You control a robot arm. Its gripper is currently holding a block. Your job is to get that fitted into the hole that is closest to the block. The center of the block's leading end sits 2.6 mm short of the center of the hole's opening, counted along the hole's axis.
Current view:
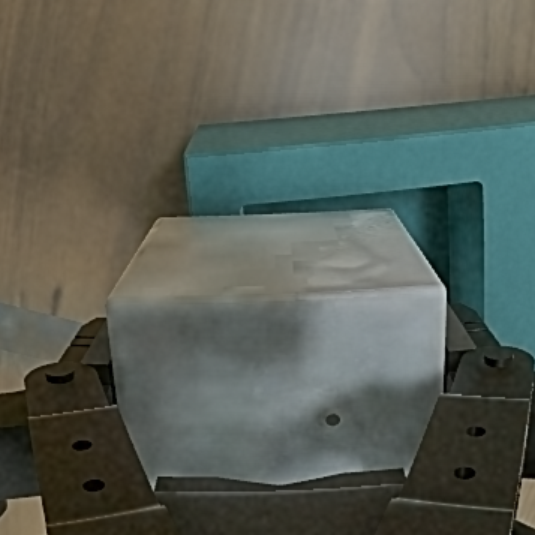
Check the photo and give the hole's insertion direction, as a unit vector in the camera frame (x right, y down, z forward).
[-0.03, -0.07, 1.00]
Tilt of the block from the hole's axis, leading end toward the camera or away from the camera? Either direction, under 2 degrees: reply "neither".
neither
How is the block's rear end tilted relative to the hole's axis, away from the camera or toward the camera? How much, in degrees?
Toward, 1 degree
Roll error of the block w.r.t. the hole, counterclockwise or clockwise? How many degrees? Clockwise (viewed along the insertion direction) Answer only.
Clockwise, 2 degrees
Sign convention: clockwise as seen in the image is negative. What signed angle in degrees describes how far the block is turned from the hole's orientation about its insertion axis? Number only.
-2
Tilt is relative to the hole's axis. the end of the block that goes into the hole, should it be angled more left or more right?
left
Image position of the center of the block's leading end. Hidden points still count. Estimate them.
(279, 322)
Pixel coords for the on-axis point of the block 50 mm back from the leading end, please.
(281, 434)
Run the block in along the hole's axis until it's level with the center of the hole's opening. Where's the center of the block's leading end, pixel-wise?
(278, 318)
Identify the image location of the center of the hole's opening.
(370, 309)
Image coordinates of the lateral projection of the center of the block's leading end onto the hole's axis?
(372, 313)
